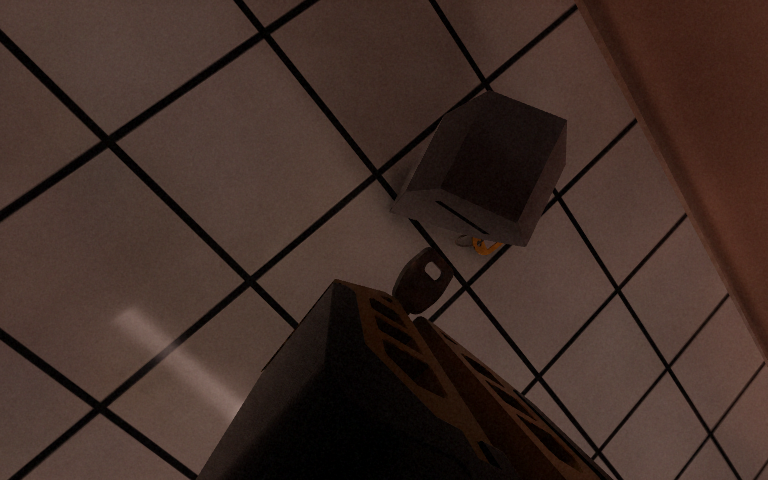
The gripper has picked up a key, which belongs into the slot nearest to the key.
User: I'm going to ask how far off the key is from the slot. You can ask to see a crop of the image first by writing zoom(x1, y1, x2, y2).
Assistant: zoom(370, 160, 550, 340)
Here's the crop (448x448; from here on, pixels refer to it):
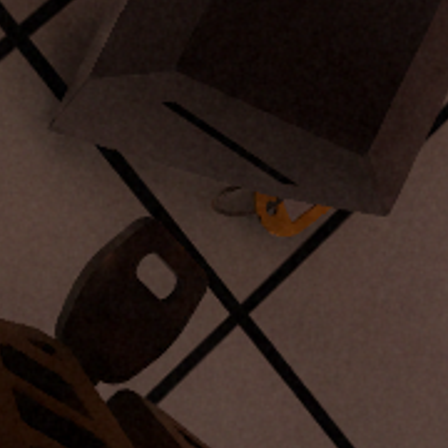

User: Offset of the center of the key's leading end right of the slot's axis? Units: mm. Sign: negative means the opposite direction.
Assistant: 0.0

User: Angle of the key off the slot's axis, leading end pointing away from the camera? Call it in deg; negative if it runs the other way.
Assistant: 4

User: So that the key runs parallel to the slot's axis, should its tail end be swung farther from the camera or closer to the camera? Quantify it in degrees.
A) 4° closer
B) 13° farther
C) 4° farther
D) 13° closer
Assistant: C

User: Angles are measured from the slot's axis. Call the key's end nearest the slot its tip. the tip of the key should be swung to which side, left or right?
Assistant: left

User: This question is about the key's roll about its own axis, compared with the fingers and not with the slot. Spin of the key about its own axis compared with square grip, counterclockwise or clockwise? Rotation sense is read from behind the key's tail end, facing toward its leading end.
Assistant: clockwise

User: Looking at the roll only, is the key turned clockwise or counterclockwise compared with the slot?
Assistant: clockwise

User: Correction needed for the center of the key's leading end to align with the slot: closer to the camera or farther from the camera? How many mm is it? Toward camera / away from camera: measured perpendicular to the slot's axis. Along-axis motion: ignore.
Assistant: farther, 0.4 mm

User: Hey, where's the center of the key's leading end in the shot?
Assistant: [181, 247]

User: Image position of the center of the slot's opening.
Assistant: [232, 145]

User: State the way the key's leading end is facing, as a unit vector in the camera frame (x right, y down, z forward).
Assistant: [0.64, -0.76, 0.06]

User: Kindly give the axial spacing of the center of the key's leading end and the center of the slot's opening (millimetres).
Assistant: 17.4 mm

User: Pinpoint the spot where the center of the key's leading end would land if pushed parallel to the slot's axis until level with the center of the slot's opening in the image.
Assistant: [232, 144]

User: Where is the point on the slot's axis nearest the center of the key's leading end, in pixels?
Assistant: [181, 247]
